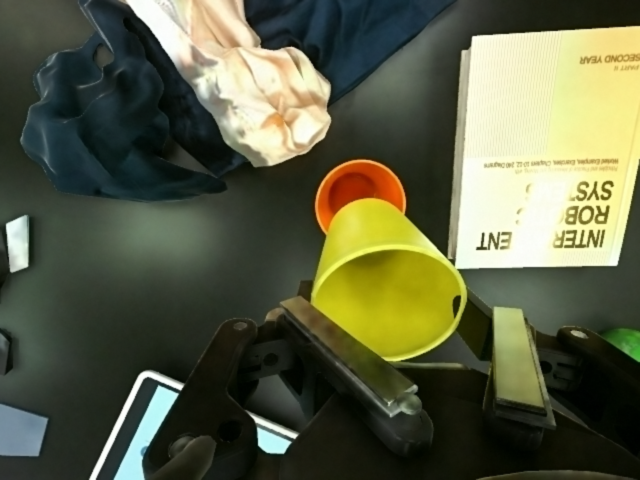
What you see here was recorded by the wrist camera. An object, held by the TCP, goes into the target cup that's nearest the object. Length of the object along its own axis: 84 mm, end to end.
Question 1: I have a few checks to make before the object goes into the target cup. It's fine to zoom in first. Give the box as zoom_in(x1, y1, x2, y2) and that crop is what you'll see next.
zoom_in(240, 140, 470, 370)
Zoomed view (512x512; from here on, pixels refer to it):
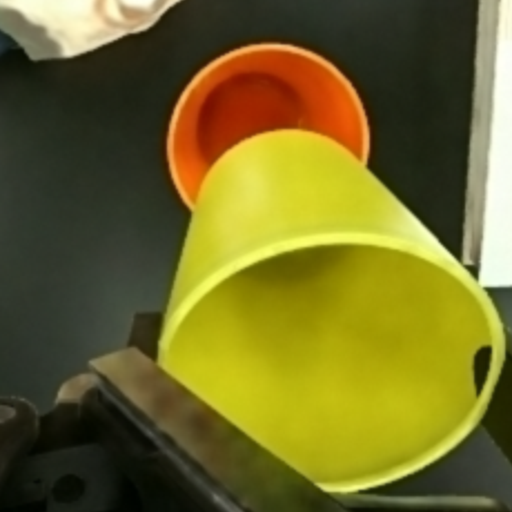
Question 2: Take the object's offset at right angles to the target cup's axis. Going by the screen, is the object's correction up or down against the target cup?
The correction is up on the screen.
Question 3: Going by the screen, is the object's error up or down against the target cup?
The error is down on the screen.
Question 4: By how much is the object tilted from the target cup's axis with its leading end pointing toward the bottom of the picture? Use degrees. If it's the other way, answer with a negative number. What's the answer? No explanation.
-17
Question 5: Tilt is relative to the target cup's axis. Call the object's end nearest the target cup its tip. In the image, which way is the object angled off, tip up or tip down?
Tip up
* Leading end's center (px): [281, 203]
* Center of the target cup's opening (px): [267, 147]
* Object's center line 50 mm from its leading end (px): [303, 292]
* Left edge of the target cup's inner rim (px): [172, 147]
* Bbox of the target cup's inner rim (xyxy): [172, 49, 364, 239]
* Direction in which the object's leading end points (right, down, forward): [0.02, -0.50, 0.86]
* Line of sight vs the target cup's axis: 9°
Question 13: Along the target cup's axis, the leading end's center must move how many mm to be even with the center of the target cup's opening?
Hard to tell from nearly end-on: roughly 27 to 54 mm. A side view would help.
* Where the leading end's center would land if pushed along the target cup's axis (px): [269, 184]
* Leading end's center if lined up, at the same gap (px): [279, 161]
